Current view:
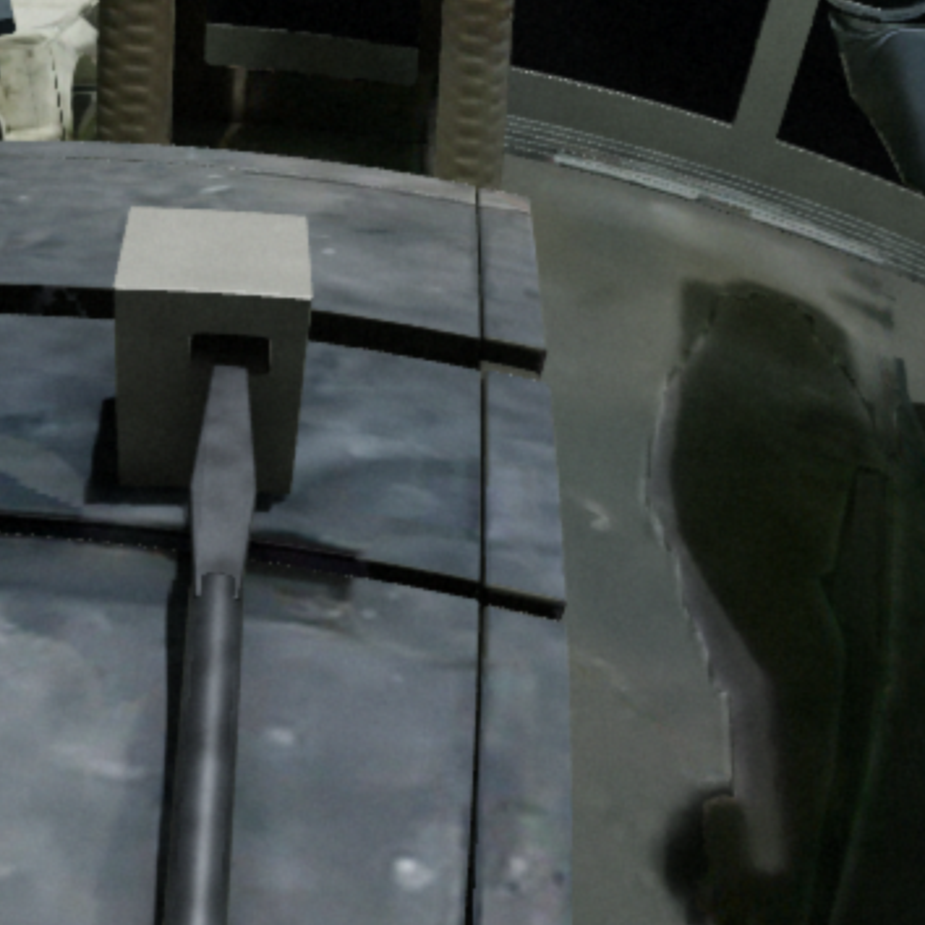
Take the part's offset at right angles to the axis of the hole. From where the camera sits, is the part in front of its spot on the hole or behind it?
behind

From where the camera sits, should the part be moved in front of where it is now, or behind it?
in front

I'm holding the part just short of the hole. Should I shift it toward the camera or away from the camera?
I should shift it toward the camera.

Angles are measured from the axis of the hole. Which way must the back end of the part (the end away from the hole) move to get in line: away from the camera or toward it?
Toward it
